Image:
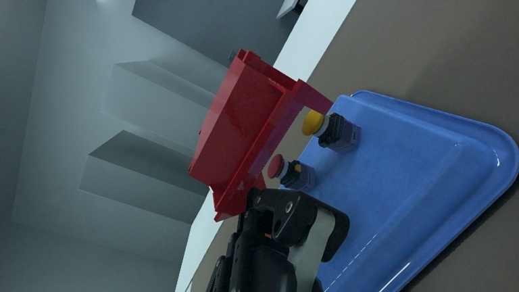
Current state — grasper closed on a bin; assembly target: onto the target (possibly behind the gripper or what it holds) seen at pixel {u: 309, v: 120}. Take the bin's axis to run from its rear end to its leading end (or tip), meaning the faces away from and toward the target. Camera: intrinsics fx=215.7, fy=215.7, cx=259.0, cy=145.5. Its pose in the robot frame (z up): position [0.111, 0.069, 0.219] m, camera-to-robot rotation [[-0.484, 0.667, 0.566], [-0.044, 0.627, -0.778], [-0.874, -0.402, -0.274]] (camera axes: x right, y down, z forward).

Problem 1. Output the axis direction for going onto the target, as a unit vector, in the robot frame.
[0.00, 0.00, -1.00]

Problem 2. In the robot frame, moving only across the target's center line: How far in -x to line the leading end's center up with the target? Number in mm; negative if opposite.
17.3

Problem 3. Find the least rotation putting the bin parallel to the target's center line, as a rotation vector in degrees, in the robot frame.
[2, 2, 0]

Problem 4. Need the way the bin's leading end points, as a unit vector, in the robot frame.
[0.04, -0.04, -1.00]

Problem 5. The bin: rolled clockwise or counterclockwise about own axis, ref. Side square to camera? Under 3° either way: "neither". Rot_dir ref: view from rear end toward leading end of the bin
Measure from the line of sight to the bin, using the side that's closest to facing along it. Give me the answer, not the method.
clockwise

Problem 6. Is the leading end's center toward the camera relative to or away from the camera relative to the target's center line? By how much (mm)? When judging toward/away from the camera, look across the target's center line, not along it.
Unclear from this view: probably between 28.0 mm toward and 15.0 mm toward. I'd look again from closer, or from another side.

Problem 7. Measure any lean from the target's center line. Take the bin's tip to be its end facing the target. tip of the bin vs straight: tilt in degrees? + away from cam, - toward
+3°

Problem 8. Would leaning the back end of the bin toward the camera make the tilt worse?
Yes
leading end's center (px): (277, 130)
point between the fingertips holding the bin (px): (256, 199)
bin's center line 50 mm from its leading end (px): (239, 110)
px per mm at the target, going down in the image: 0.8
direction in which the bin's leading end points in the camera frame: [0.86, 0.40, 0.33]
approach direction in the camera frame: [0.87, 0.40, 0.27]
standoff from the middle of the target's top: 37.6 mm
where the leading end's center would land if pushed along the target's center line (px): (304, 143)
